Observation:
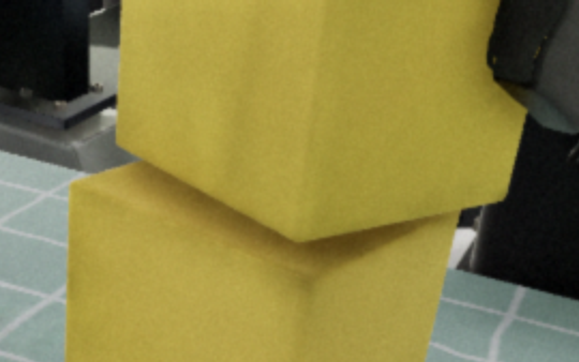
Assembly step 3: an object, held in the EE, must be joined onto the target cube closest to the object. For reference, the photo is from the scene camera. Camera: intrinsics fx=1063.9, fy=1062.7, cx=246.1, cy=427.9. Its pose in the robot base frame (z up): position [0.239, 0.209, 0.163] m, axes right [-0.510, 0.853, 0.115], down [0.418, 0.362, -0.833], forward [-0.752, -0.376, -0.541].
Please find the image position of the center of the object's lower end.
x=308, y=174

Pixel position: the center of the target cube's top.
x=271, y=192

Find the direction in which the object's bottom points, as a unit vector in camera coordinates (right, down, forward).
[-0.11, 0.85, 0.52]

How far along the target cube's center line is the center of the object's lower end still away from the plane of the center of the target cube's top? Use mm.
1.6 mm

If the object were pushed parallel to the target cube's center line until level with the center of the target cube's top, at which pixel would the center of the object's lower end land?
x=306, y=186

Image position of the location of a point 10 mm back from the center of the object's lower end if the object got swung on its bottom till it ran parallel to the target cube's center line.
x=320, y=92

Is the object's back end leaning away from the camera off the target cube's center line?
yes

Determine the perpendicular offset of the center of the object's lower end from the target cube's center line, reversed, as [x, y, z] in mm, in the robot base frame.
[5.1, -2.1, 0.0]

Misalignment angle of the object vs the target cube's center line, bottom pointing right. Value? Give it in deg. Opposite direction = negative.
0

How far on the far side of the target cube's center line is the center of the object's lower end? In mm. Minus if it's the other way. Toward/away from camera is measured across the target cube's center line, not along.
+3.7

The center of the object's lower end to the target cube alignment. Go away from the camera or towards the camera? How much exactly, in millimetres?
3.7 mm towards

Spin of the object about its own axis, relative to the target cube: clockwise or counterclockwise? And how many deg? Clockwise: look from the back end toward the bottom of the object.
14° clockwise

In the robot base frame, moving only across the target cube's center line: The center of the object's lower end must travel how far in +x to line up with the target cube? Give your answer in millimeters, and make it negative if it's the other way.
+5.1

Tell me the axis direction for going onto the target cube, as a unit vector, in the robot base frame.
[0.00, 0.00, -1.00]

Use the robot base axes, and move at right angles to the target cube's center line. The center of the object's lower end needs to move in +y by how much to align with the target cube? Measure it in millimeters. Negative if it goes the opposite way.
-2.1
